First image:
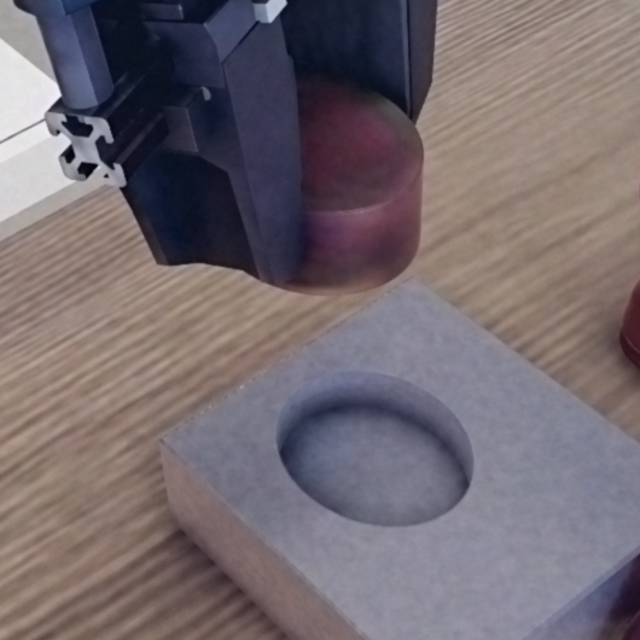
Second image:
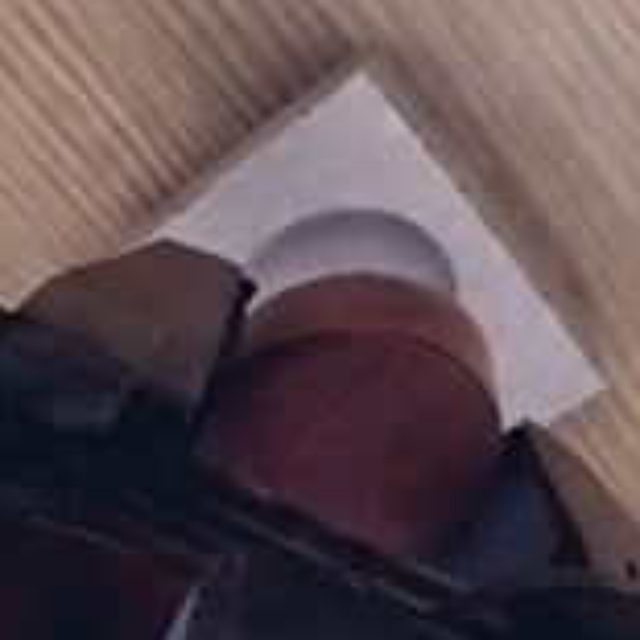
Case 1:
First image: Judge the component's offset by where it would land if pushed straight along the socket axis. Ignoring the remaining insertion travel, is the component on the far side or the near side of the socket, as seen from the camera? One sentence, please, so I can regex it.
It is on the far side.
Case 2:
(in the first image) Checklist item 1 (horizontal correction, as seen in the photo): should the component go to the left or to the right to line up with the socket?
Right
